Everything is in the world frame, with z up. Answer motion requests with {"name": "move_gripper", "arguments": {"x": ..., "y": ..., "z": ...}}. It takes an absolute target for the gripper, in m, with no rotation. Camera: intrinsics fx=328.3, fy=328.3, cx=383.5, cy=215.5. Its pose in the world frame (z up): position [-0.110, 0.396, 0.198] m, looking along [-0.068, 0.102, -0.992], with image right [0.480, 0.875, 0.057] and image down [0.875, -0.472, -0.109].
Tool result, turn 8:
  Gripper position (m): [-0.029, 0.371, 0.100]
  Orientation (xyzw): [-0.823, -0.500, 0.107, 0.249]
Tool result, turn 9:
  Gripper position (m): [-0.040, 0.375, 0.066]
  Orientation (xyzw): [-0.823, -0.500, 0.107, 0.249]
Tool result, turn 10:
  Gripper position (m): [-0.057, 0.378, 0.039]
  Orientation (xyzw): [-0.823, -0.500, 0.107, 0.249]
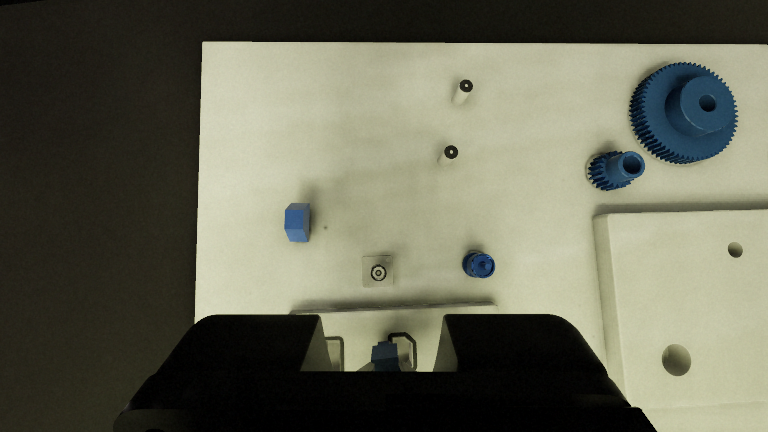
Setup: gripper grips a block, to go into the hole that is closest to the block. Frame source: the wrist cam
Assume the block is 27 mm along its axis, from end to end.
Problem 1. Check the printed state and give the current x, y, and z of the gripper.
[-0.057, 0.378, 0.039]
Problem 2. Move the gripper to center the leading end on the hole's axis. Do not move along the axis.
{"name": "move_gripper", "arguments": {"x": -0.052, "y": 0.385, "z": 0.039}}
